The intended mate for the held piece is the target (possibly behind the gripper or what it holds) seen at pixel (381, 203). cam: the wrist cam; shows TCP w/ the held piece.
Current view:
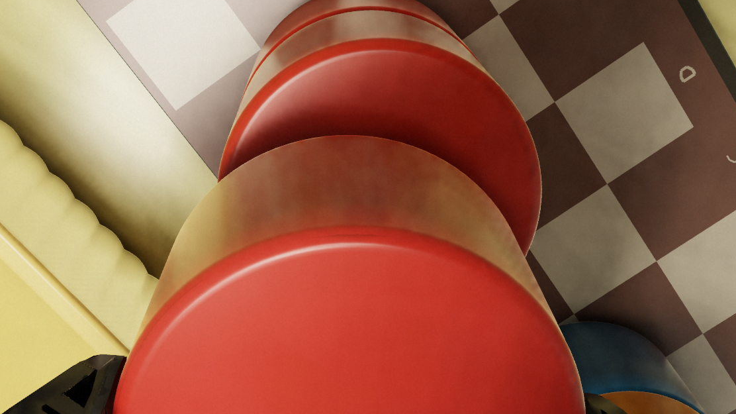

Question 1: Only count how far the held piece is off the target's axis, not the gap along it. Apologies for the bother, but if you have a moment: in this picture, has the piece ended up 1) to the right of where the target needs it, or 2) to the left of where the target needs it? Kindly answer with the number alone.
2

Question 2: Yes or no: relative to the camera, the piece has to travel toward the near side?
Yes

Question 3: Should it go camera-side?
Yes.
